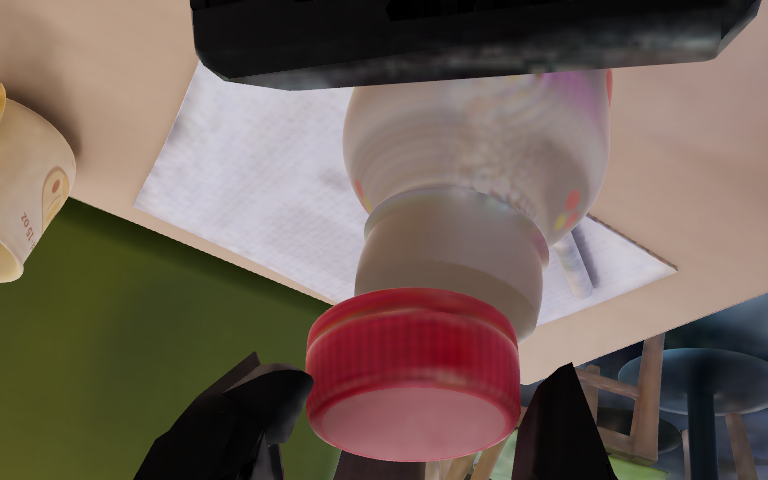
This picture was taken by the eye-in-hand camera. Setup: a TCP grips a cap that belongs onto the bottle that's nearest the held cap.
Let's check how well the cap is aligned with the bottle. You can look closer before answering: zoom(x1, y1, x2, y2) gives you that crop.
zoom(210, 20, 670, 480)
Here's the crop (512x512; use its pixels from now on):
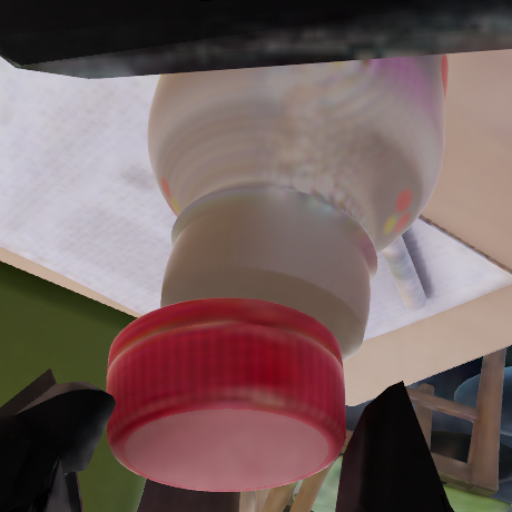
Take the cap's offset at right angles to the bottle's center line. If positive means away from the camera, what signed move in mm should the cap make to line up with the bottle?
-2.0 mm
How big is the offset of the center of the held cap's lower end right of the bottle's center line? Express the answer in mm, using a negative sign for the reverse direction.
-5.1
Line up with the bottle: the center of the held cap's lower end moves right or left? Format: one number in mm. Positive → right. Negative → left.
+5.1
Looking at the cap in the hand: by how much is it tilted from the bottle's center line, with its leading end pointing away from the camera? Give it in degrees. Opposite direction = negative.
+4
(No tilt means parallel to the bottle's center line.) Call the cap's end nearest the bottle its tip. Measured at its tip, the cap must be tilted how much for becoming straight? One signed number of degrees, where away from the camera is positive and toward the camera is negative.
-4°
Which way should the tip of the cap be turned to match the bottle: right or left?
Right
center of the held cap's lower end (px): [224, 360]
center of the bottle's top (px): [259, 325]
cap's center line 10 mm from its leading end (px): [225, 411]
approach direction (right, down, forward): [0.20, -0.81, 0.55]
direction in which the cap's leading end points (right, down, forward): [0.01, -0.79, 0.61]
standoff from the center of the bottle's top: 7.3 mm
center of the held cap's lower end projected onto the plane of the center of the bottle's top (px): [231, 325]
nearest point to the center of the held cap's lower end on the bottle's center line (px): [253, 360]
